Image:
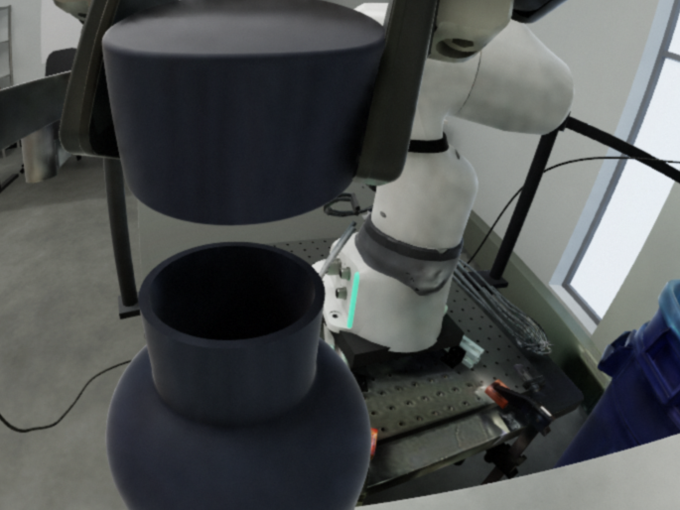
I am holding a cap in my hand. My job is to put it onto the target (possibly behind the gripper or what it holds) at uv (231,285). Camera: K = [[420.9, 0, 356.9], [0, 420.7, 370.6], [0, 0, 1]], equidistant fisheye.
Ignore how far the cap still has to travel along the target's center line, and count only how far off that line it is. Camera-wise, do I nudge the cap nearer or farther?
nearer
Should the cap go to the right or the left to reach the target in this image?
The left
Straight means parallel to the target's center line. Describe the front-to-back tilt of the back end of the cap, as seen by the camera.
Leaning toward the camera
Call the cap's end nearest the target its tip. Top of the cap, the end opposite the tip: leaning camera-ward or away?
Camera-ward
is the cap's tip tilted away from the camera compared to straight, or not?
yes
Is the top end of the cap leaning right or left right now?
Left
